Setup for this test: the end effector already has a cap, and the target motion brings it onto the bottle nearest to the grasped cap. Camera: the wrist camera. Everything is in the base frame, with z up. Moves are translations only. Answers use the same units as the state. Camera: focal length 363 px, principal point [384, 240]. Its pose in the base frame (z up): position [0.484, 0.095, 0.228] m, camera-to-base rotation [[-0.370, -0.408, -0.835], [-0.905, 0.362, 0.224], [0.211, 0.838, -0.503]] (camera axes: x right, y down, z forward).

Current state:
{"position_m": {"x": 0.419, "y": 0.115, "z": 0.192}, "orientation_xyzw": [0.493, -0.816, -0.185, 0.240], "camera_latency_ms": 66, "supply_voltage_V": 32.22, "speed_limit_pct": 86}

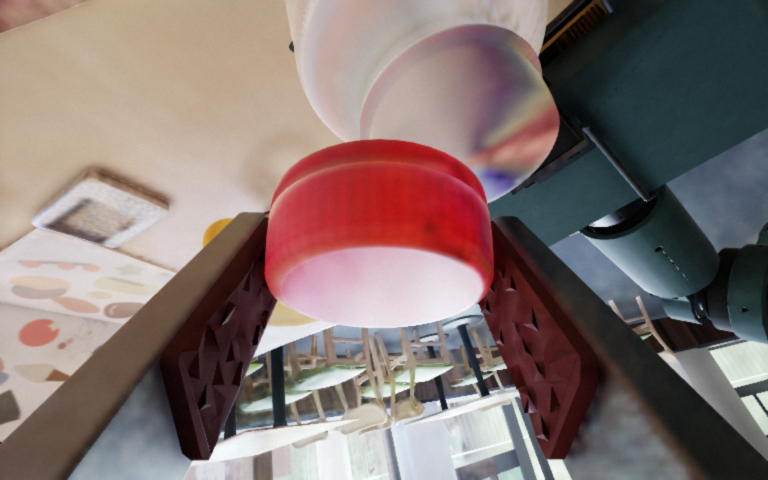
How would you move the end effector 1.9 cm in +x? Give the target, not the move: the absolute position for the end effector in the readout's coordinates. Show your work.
Now at {"x": 0.419, "y": 0.115, "z": 0.192}
Move by {"x": 0.019, "y": 0.000, "z": 0.000}
x: 0.419 + 0.019 = 0.438
y: 0.115 + 0.000 = 0.115
z: 0.192 + 0.000 = 0.192
So: {"x": 0.438, "y": 0.115, "z": 0.192}
